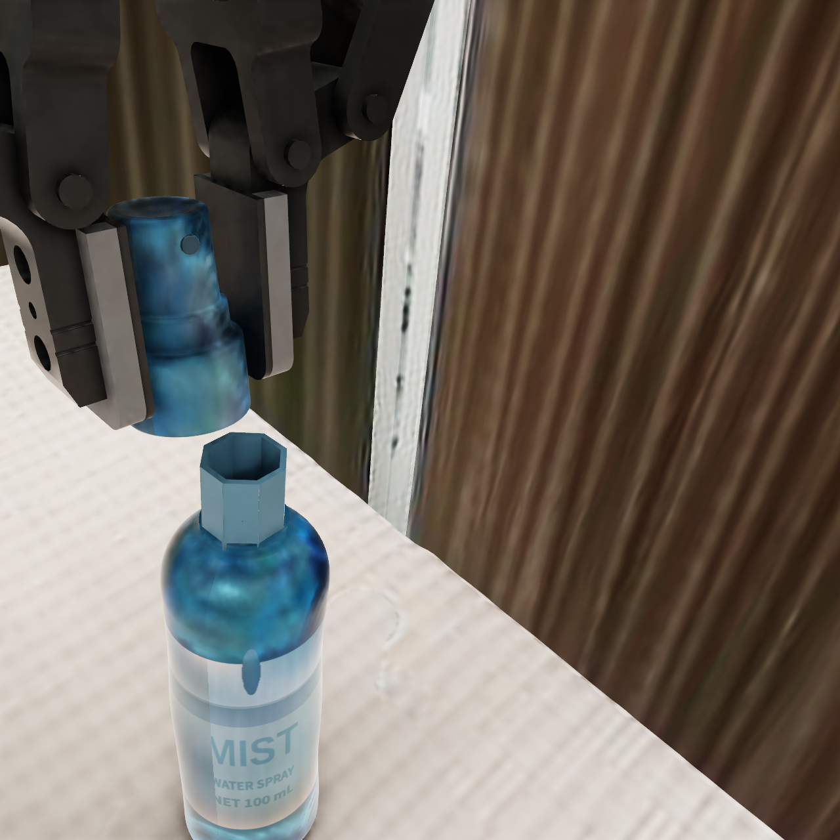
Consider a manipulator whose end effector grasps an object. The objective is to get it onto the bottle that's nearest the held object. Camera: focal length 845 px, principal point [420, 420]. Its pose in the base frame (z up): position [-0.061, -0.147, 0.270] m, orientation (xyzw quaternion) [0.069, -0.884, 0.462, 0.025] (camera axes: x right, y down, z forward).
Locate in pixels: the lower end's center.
[188, 410]

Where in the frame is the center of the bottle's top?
[244, 456]

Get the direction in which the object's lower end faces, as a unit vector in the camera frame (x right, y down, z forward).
[-0.03, 0.87, 0.49]

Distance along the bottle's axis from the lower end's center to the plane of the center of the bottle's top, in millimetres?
12 mm

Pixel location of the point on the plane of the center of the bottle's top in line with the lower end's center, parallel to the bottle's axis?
[191, 455]

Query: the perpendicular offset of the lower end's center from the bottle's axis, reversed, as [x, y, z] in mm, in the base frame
[-10.7, -2.2, 0.0]

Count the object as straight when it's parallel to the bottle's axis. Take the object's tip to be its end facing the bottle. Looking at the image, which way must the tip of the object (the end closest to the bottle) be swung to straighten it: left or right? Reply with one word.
left

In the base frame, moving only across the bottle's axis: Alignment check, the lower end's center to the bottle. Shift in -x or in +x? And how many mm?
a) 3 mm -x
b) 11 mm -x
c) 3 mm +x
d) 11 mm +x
b

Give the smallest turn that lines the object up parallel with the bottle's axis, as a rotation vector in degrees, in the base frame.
[-5, -5, 0]

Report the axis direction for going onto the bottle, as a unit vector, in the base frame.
[0.00, 0.00, -1.00]

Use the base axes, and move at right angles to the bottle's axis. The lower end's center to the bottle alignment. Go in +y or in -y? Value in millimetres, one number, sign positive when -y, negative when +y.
+2

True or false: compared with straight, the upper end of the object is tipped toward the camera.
False

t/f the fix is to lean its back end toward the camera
true
